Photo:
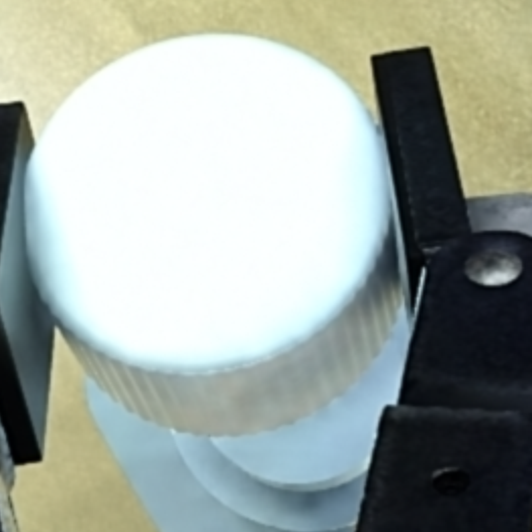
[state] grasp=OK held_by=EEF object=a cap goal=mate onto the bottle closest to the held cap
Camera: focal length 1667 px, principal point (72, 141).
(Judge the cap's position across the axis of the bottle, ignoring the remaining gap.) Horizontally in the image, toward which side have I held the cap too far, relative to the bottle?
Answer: The left.

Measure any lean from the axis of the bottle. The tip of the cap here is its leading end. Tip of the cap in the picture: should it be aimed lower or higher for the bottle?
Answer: higher

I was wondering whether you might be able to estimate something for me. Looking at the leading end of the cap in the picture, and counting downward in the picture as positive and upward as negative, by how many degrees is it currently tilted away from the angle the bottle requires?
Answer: +11°

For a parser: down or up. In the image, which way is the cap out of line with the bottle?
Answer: up

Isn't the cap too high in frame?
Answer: Yes

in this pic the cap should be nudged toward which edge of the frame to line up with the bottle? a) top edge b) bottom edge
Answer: b
